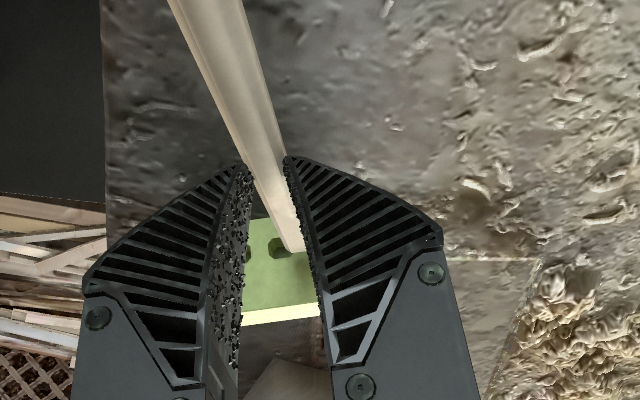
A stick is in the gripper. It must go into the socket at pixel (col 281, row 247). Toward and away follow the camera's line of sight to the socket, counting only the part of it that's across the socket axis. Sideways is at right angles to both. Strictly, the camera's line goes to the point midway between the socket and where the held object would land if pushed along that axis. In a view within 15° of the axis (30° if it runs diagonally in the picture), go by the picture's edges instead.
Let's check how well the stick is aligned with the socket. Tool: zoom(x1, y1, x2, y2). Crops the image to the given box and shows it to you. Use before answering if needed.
zoom(270, 180, 370, 280)
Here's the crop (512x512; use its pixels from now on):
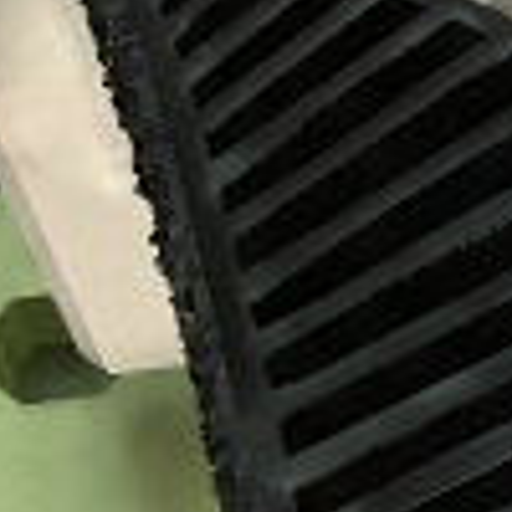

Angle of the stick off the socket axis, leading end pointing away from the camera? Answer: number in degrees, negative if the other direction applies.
5

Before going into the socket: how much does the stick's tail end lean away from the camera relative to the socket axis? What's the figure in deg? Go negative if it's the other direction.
-5

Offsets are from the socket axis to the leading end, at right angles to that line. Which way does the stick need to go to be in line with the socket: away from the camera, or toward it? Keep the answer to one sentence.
It needs to go away from the camera.

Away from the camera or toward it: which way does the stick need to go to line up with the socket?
away

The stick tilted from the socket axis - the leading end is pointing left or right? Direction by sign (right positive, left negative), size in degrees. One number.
0
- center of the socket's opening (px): (56, 346)
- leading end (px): (141, 318)
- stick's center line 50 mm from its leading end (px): (79, 154)
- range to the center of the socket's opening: 26.7 cm
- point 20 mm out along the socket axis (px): (21, 276)
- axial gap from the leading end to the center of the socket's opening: 1.31 cm
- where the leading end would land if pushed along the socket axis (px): (158, 362)
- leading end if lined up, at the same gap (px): (34, 302)
